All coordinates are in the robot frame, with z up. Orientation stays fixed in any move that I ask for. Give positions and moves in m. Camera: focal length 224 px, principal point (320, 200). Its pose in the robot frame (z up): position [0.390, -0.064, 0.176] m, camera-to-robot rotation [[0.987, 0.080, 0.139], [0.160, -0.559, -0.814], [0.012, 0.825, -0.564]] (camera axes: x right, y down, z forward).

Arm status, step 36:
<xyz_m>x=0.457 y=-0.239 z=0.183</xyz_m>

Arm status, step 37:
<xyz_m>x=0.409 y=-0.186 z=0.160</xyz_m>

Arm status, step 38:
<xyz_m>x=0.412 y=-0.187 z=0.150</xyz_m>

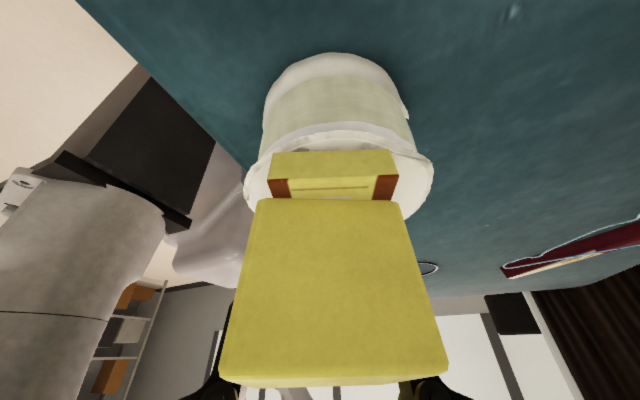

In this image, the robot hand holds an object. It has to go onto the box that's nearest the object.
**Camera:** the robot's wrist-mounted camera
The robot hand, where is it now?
x=0.412 y=-0.187 z=0.150

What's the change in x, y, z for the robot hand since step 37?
x=0.003 y=-0.001 z=-0.010
